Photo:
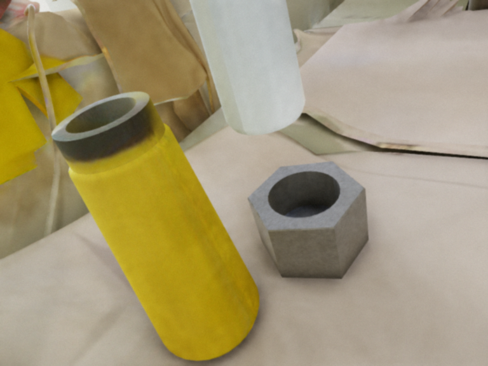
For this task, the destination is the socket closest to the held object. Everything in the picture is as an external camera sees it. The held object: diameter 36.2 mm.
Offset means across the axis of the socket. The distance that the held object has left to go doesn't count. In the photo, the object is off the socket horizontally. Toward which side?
The left side
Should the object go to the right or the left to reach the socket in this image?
The right
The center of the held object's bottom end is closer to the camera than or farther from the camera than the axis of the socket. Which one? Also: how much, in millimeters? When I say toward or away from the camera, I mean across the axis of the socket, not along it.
farther, 2.0 mm
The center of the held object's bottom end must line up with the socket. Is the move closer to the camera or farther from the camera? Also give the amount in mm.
closer, 2.0 mm
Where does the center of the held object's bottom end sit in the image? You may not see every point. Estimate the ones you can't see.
(266, 114)
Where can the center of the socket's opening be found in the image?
(303, 192)
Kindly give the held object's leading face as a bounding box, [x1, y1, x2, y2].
[229, 95, 304, 136]
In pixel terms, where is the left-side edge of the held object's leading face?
(229, 123)
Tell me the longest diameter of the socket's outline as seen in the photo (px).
73 px
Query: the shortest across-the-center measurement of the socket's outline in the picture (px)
45 px
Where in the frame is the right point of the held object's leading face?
(304, 104)
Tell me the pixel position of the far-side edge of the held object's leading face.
(263, 97)
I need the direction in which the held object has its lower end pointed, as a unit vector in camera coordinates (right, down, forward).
[0.26, 0.74, 0.62]
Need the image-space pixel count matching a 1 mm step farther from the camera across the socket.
1.2
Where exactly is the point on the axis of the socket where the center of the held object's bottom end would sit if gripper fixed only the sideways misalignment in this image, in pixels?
(286, 111)
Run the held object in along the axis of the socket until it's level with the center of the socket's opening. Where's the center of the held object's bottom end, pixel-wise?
(285, 194)
